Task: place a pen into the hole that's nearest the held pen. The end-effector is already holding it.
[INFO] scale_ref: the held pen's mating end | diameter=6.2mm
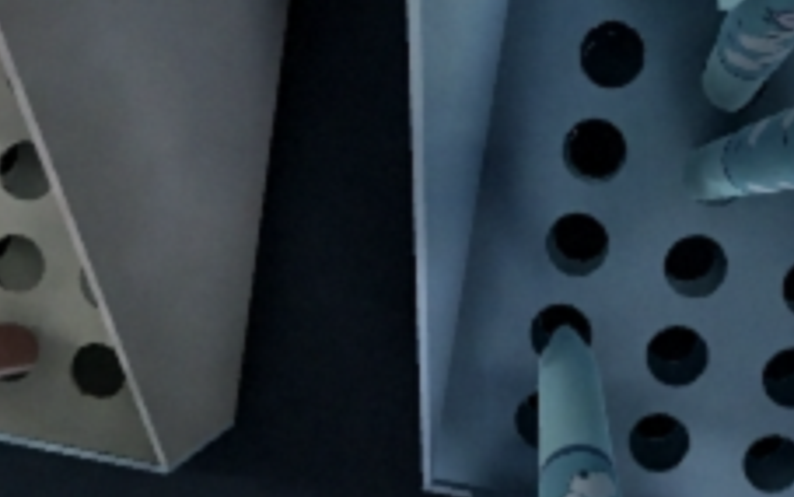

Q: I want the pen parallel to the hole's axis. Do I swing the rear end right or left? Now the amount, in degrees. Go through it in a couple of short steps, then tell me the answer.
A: Leading end at (564, 329)
50 mm back along its center line: (577, 476)
If it were straight, that would be at (538, 397)
The difference has a component of 37.6 px right
At about 7.35 px/mm, that's 37.6 / 7.35 = 5.1 mm
Its rear end leans asin(5.1 / 50) = 6° that way, so its leading end points left
=> 6° left
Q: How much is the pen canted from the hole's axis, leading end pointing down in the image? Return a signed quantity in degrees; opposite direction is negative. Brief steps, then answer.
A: Leading end at (564, 329)
50 mm back along its center line: (577, 476)
If it were straight, that would be at (538, 397)
The difference has a component of 82.6 px down in the image
At about 7.11 px/mm, that's 82.6 / 7.11 = 11.6 mm
Its rear end leans asin(11.6 / 50) = 13° that way, so its leading end points up in the image
=> -13
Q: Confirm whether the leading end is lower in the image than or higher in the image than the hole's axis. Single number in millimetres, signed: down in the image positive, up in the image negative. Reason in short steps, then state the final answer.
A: Leading end at (564, 329), hole at (560, 334)
Gap along the axis ≈ 5.0 mm
Pushed straight in, it lands at (566, 324)
Its miss has a component of 10.1 px up in the image
Scale that way ≈ 5.28 px/mm
Offset = 10.1 / 5.28 = 1.9 mm
=> -1.9
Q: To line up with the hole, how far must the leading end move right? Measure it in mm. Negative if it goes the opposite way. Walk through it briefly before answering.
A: Leading end at (564, 329), hole at (560, 334)
Gap along the axis ≈ 5.0 mm
Pushed straight in, it lands at (566, 324)
Its miss has a component of 5.5 px right
Scale that way ≈ 5.35 px/mm
Offset = 5.5 / 5.35 = 1.0 mm
=> -1.0
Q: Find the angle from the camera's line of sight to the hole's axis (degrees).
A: 11
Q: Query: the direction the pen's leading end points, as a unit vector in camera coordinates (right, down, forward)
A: [-0.04, -0.42, 0.91]
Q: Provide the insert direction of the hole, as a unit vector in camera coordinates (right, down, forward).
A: [0.06, -0.19, 0.98]
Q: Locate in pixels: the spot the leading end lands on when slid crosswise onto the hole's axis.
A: (558, 339)
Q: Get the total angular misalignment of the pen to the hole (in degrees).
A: 15
